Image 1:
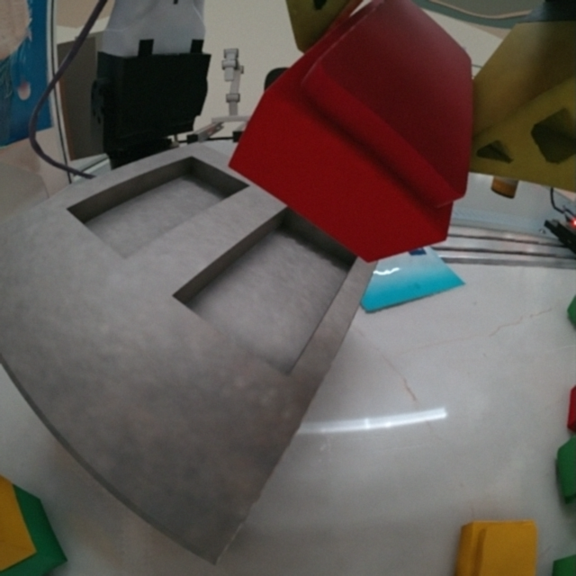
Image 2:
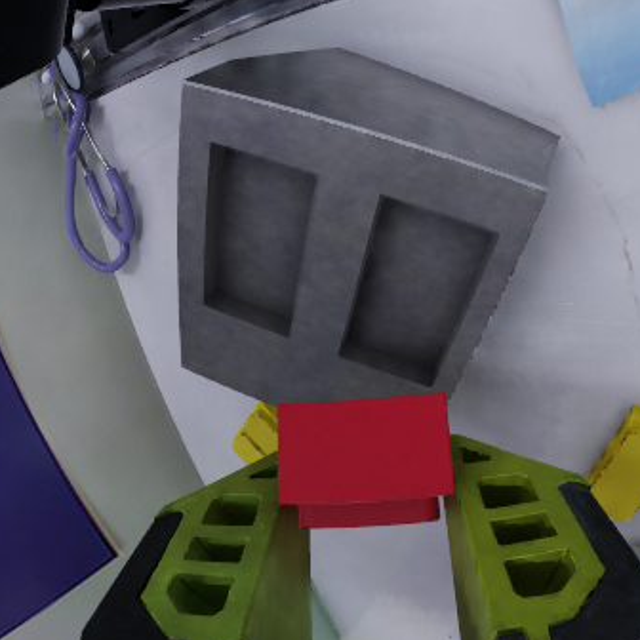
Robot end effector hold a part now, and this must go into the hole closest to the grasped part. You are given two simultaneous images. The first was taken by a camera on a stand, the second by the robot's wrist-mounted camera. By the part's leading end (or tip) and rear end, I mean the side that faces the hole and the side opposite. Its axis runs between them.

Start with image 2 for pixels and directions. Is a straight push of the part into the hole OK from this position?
No. Swing the part's rear end 22° to the left and 28° toward the viewer, pivoting on its leading end. Turn it 14° clockwise, as seen from its rear end. Then slide it straight in.
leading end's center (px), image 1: (357, 117)
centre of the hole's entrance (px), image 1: (287, 266)
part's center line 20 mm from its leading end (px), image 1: (413, 67)
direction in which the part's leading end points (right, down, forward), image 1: [-0.39, 0.11, 0.91]
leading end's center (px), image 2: (370, 424)
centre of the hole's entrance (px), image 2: (409, 303)
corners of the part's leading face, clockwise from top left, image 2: (276, 403), (445, 391), (429, 435), (325, 442)
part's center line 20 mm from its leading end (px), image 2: (375, 504)
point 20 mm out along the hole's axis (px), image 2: (396, 343)
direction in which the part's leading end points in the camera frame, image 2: [-0.06, -0.87, 0.49]
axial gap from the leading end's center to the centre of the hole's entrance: 51 mm
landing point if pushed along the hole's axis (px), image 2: (410, 303)
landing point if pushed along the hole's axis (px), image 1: (288, 267)
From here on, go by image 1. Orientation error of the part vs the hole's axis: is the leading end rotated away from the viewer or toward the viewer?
away
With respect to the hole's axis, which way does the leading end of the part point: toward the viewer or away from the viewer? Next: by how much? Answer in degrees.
away, 31°
